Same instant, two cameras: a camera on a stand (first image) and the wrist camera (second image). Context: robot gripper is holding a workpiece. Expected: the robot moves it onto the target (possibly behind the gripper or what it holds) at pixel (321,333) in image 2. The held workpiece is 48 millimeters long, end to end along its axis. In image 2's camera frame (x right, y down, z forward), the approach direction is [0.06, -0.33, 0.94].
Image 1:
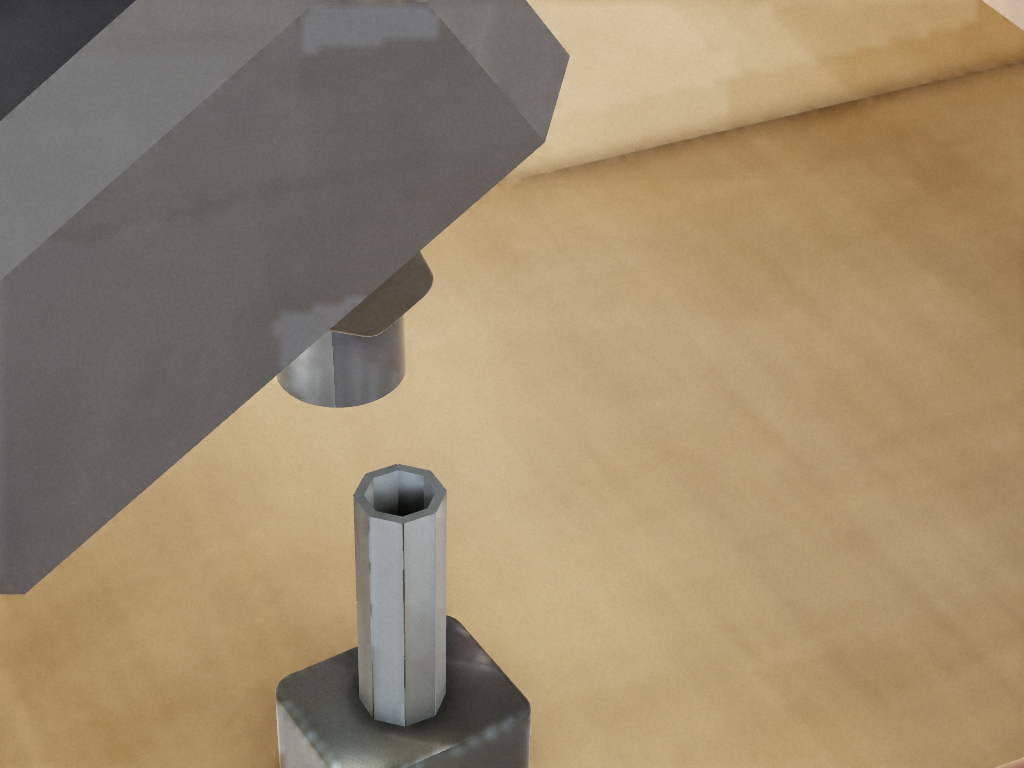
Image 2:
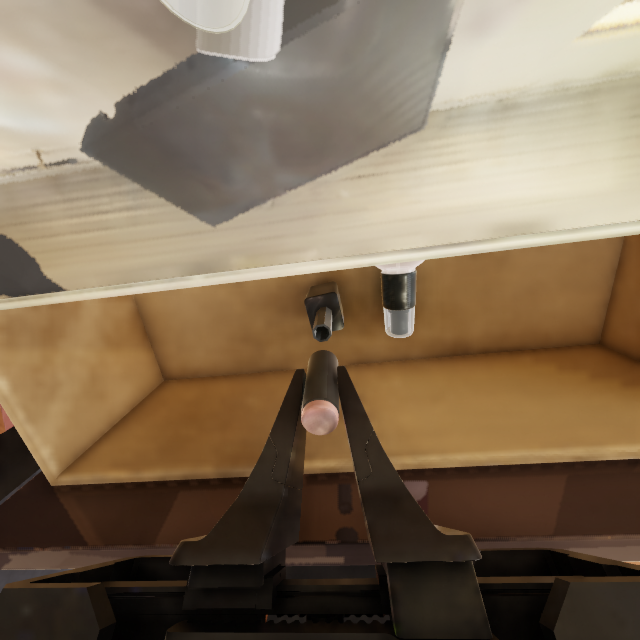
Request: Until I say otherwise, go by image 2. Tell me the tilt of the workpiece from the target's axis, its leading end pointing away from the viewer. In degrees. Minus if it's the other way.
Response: -1
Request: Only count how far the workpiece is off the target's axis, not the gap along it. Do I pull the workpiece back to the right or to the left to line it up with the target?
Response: left
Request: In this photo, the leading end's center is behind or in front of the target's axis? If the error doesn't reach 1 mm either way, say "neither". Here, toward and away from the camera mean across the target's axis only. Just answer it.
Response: Behind
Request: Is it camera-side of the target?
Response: No.
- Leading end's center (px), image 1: [340, 366]
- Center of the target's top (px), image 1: [399, 493]
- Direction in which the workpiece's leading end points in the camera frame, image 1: [-0.01, 0.79, 0.62]
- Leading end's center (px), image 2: [323, 363]
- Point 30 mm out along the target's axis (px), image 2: [319, 354]
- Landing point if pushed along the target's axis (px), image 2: [324, 344]
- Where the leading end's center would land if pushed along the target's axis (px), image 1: [345, 513]
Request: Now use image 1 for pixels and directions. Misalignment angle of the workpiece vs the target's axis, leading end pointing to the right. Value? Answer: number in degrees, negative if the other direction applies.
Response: 1
